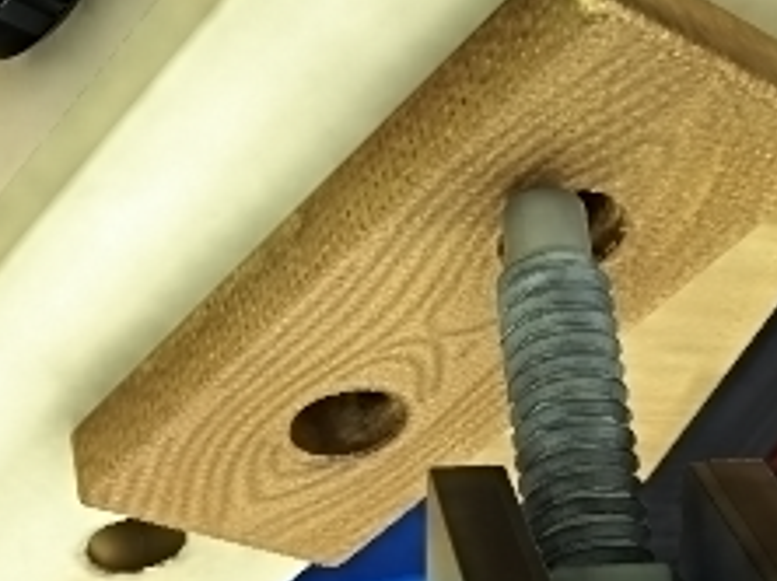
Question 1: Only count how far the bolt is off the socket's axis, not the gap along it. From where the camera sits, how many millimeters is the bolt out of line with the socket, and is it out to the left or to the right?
1.1 mm, to the left
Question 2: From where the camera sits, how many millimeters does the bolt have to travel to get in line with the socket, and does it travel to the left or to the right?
1.1 mm, to the right
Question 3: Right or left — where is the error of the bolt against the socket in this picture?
Left
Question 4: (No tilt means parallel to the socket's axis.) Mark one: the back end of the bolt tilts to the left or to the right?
left
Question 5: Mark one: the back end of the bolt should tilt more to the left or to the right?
right
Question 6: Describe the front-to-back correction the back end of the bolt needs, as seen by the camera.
Leaning toward the camera
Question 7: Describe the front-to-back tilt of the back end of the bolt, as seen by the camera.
Leaning away from the camera
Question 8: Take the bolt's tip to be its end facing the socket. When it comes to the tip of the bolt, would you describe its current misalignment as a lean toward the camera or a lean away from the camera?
Toward
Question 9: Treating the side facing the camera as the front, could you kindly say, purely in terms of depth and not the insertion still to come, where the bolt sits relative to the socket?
In front of it
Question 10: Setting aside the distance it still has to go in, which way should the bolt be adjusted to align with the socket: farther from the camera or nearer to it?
Farther
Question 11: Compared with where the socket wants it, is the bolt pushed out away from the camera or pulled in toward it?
Pulled in
